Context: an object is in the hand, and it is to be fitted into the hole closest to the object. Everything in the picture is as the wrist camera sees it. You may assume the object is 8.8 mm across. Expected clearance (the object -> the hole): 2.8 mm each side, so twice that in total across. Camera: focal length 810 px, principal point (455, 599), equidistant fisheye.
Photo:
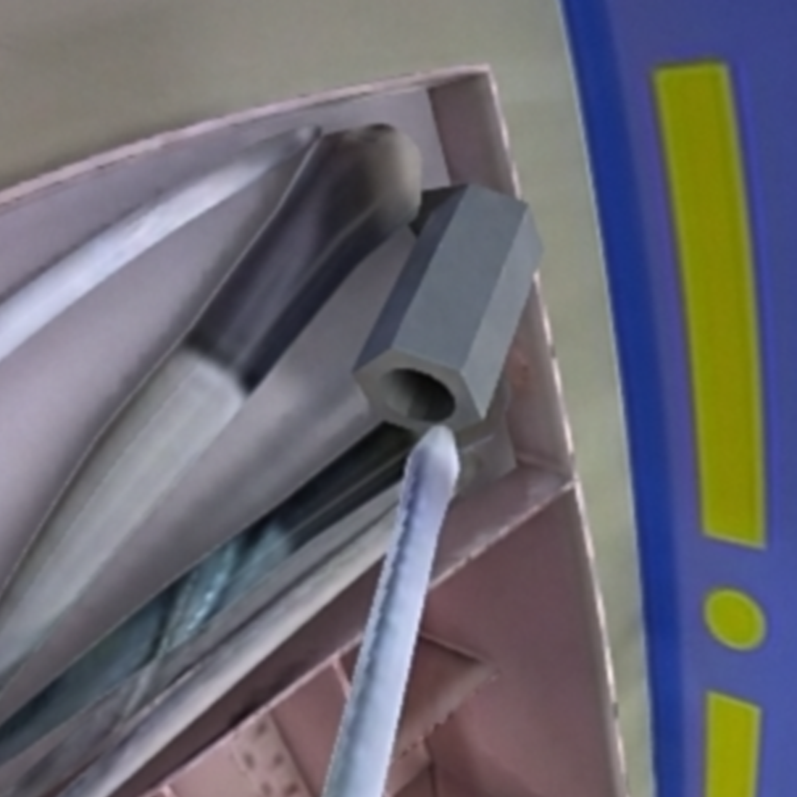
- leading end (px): (441, 433)
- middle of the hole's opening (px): (416, 396)
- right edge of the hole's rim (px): (455, 411)
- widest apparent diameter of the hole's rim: 82 px
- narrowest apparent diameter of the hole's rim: 48 px
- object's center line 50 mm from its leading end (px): (379, 679)
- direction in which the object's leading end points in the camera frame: [0.16, -0.79, 0.59]
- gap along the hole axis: 3.2 mm
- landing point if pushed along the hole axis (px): (446, 419)
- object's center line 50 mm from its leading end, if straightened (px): (343, 699)

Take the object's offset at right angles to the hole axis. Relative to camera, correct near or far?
Near

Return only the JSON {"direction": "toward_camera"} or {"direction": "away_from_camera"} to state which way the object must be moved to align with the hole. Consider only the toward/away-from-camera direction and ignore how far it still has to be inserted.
{"direction": "toward_camera"}

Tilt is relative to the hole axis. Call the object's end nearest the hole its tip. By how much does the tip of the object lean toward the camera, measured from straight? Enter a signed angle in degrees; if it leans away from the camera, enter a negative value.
-13°

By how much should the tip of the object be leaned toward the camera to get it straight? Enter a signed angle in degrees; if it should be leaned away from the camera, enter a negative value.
13°
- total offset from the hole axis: 7.2 mm
